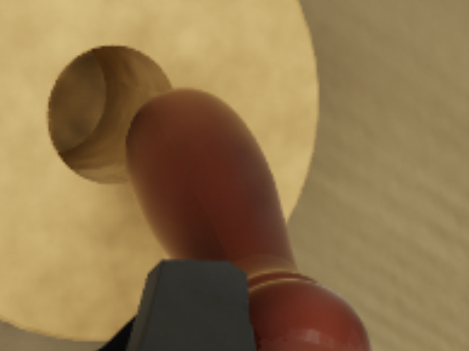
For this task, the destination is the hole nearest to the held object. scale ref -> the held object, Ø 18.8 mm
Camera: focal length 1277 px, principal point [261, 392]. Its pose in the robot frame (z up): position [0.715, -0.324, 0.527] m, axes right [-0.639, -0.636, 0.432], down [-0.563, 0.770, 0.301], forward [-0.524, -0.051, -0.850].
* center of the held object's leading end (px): [181, 139]
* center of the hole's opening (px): [113, 116]
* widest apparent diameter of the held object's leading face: 114 px
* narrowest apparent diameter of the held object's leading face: 105 px
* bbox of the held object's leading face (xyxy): [125, 84, 236, 192]
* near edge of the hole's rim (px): [50, 93]
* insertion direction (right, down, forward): [-0.43, -0.30, 0.85]
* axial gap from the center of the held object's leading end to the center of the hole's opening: 6.4 mm
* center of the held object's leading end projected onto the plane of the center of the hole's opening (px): [165, 134]
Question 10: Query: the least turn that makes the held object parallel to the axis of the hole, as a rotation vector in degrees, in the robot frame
[18, 2, 0]
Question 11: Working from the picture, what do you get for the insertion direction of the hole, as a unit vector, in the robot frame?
[0.00, 0.00, -1.00]
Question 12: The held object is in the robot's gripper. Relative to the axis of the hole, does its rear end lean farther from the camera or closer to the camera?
closer
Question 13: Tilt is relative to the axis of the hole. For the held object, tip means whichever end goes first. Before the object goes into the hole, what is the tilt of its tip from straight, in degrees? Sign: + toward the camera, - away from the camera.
-6°
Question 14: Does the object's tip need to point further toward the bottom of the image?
Yes
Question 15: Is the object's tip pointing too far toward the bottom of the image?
No
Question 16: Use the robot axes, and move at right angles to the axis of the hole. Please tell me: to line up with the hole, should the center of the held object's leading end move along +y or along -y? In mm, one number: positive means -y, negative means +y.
-3.5
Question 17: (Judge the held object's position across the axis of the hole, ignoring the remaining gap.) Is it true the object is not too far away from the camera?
No
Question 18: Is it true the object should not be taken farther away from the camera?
Yes
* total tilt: 18°
